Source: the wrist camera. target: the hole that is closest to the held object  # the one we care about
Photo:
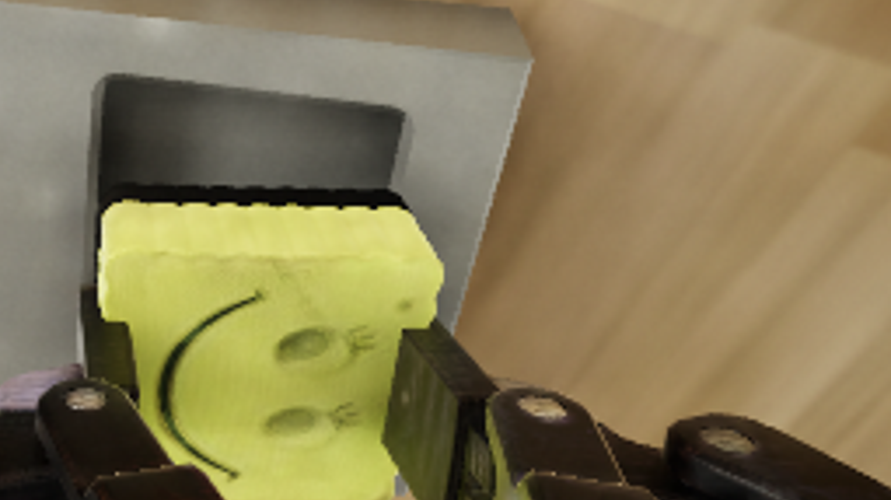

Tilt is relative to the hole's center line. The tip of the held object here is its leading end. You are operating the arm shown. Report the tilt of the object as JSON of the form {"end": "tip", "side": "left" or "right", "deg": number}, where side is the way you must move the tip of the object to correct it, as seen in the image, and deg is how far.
{"end": "tip", "side": "right", "deg": 13.0}

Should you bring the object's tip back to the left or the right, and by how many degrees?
The right, 13.0°

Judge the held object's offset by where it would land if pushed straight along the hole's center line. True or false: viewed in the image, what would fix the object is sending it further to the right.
False

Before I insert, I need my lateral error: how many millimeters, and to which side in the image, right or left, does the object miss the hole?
2.9 mm, right

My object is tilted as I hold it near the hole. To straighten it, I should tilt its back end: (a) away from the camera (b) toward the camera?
a

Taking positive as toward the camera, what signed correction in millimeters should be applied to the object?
+9.6 mm

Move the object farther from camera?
No

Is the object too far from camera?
Yes
